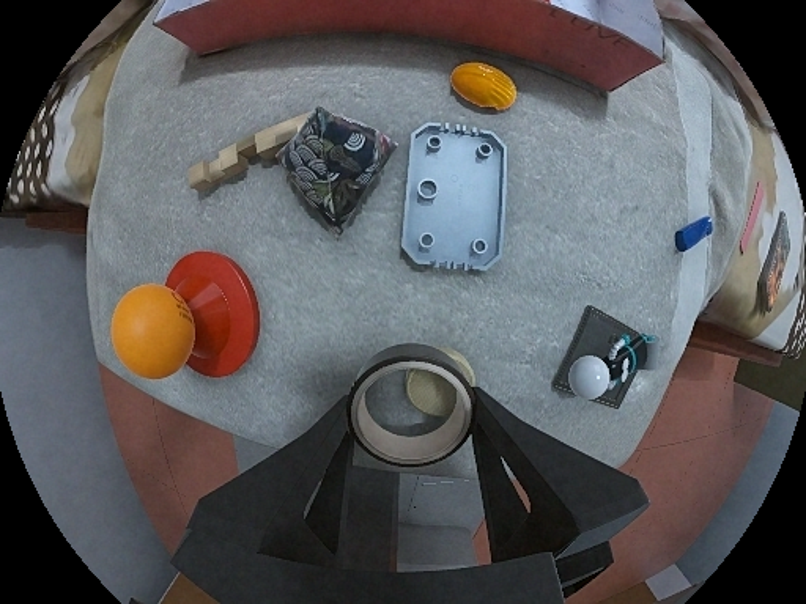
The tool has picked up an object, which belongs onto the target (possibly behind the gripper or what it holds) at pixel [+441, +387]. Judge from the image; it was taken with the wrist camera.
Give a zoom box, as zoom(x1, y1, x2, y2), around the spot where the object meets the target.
zoom(280, 270, 530, 520)
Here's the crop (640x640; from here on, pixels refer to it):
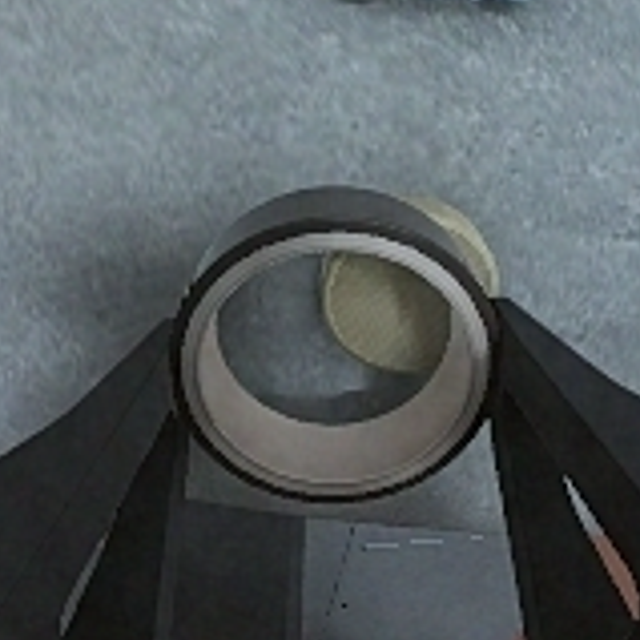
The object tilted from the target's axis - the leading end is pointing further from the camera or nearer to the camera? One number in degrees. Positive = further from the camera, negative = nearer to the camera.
1
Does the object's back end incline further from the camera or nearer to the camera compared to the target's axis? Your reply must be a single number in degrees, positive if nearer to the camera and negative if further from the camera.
1
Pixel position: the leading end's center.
(334, 326)
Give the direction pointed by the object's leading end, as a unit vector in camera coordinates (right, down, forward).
[0.01, -0.11, 0.99]
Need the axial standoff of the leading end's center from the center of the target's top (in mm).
10
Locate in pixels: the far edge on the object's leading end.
(356, 444)
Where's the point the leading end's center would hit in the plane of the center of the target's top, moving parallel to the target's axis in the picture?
(332, 302)
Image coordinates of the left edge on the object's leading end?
(190, 345)
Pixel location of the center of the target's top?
(412, 299)
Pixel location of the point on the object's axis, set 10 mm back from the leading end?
(335, 354)
